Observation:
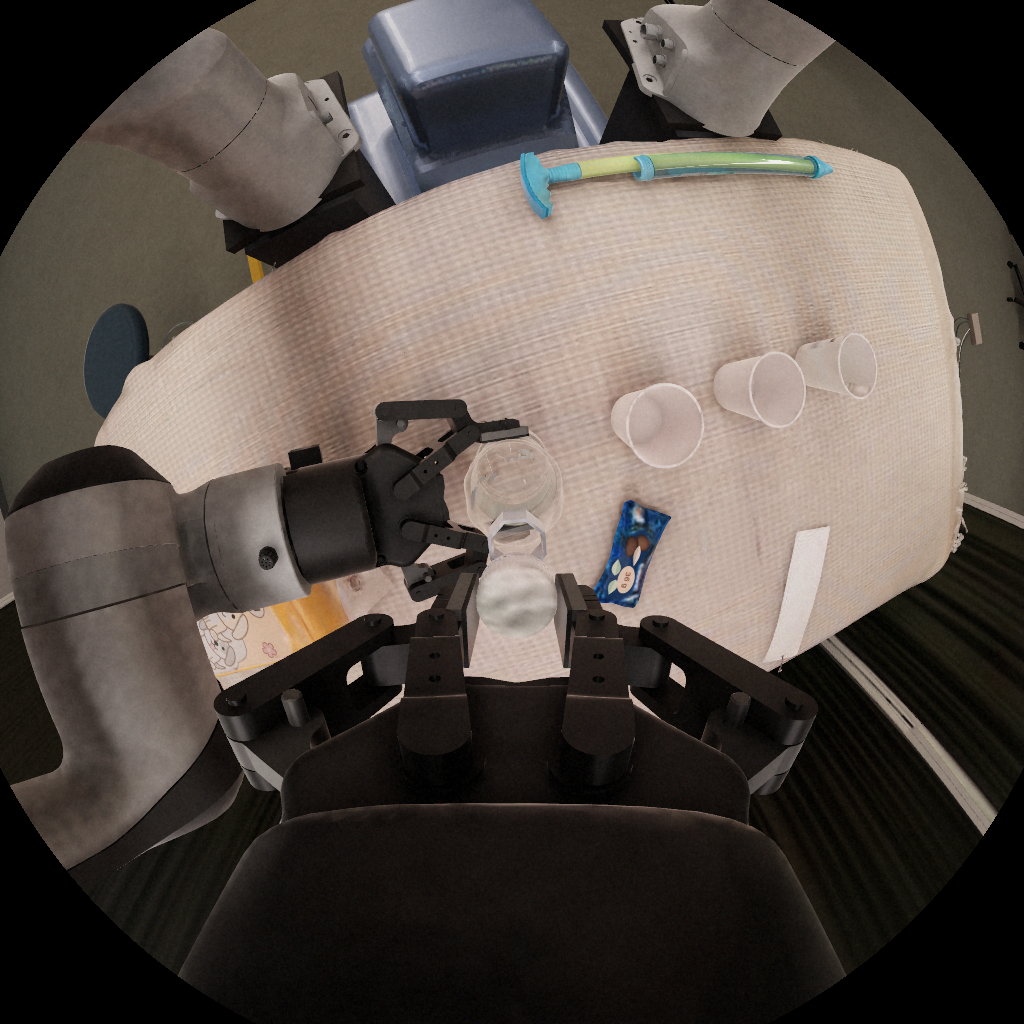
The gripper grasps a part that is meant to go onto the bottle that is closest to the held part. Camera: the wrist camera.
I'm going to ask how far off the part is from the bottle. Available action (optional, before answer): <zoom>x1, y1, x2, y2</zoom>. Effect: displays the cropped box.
<zoom>430, 510, 590, 670</zoom>
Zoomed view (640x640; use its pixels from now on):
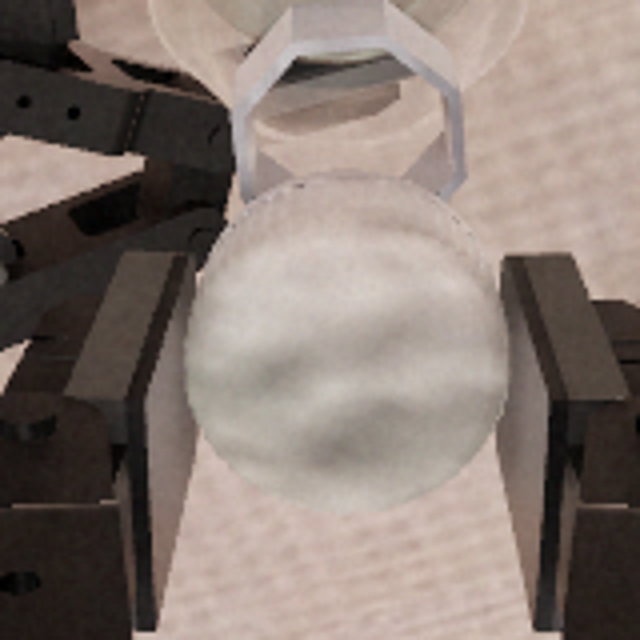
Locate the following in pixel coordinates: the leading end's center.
(347,311)
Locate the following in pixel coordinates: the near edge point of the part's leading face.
(341,168)
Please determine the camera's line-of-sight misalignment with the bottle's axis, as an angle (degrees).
23
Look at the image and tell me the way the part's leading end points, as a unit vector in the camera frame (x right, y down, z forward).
[0.02, -0.18, 0.98]
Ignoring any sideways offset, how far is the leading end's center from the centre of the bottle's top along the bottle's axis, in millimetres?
8.9 mm
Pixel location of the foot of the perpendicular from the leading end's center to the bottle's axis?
(351,180)
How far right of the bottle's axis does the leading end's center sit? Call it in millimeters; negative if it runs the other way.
-0.9
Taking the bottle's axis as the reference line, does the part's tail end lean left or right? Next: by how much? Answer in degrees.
1° left
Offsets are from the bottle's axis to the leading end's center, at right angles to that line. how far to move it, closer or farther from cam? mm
closer, 15.0 mm
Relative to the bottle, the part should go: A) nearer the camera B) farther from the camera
A
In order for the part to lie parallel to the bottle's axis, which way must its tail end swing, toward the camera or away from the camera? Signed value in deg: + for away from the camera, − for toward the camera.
7
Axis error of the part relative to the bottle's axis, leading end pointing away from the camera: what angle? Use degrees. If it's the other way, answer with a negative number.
7
